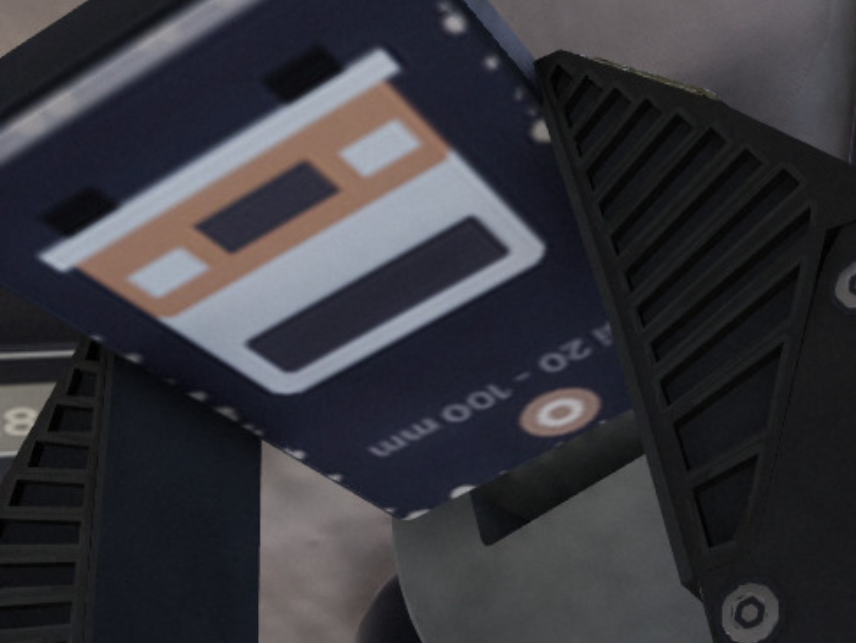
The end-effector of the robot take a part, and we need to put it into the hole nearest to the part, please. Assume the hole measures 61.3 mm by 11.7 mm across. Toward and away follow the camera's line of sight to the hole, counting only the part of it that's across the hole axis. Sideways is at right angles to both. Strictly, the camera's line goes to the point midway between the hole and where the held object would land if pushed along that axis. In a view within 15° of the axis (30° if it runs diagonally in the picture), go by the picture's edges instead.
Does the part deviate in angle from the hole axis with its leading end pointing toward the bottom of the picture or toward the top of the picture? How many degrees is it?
Down, 5°
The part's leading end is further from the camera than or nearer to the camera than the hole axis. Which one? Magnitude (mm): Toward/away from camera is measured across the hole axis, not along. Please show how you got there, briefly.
Leading end at (563, 416), hole at (625, 429)
Gap along the axis ≈ 16.2 mm
Pushed straight in, it lands at (619, 452)
Its miss has a component of 7.2 px nearer to the camera
Scale that way ≈ 5.03 px/mm
Offset = 7.2 / 5.03 = 1.4 mm
=> Nearer, 1.4 mm
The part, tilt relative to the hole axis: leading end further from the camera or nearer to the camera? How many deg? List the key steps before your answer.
If it were straight, the part would be seen about 40° from end-on
It's seen about 37° from end-on
Its tail end leans 40 - 37 = 3° nearer to the camera, so its leading end points further from the camera
=> Further, 3°
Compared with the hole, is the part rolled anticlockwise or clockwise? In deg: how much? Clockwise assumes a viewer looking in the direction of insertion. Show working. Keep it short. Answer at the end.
Across its leading end, its midline runs from (402, 499) to (736, 328)
Matched to the hole, that would run from (402, 503) to (735, 324)
So it's rolled about 1° clockwise
=> Clockwise, 1°
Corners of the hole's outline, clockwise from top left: (468, 489), (773, 302), (801, 361), (483, 549)
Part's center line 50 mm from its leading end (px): (372, 256)
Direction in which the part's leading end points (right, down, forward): [0.46, 0.50, 0.73]
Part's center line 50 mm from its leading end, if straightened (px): (340, 274)
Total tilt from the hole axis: 6°
